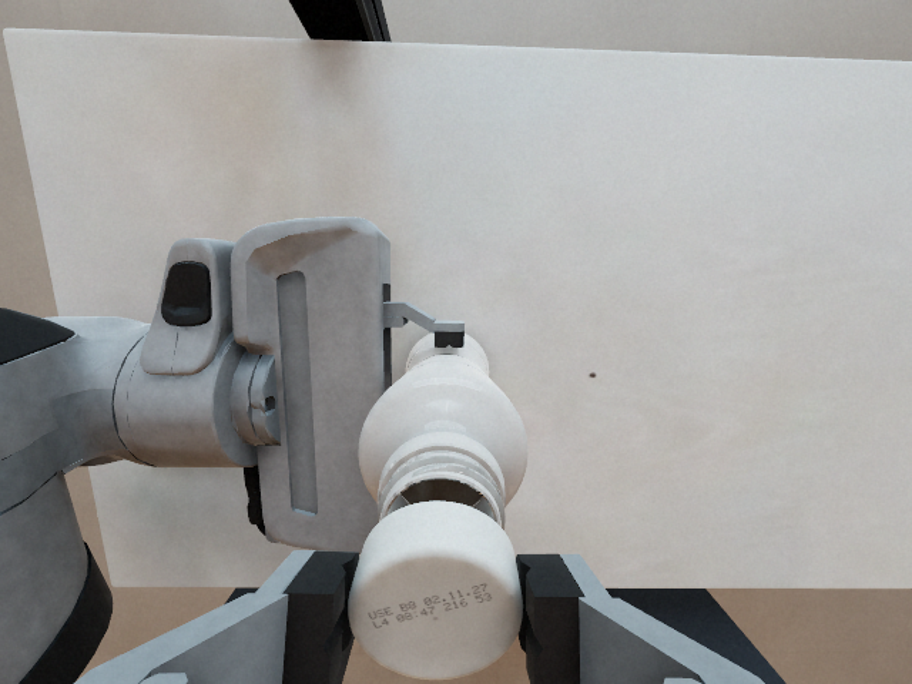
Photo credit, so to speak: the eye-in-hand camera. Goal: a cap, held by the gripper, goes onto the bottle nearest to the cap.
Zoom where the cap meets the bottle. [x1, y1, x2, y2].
[280, 390, 570, 680]
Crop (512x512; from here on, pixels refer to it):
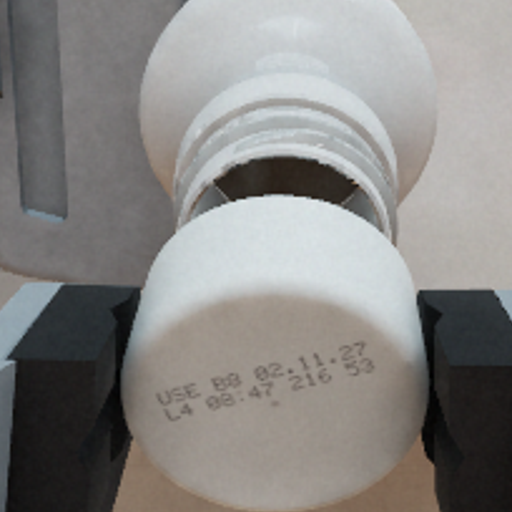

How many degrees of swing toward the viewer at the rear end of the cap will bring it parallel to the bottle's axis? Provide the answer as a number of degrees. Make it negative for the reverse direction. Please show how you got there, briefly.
If it were straight, the cap would be seen about 45° from end-on
It's seen about 49° from end-on
Its rear end leans 49 - 45 = 4° away from the viewer, so its leading end points toward the viewer
Answer: 4

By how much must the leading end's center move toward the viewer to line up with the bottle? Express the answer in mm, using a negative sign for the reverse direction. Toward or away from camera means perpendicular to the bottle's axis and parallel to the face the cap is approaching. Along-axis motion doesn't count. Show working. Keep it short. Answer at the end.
Leading end at x=279, y=308, bottle at x=283, y=247
Gap along the axis ≈ 6.4 mm
Pushed straight on, it lands at x=281, y=271
Its miss has a component of 24.1 px away from the viewer
Scale that way ≈ 5.78 px/mm
Offset = 24.1 / 5.78 = 4.2 mm
Answer: 4.2

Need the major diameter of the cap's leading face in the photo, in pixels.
270 px

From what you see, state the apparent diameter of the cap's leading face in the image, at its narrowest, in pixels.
216 px

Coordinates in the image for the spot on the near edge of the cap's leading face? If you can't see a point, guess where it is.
x=285, y=193

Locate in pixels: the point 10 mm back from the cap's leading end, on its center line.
x=276, y=382

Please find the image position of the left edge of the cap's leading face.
x=144, y=303

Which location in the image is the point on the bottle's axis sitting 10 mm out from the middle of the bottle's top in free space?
x=280, y=303
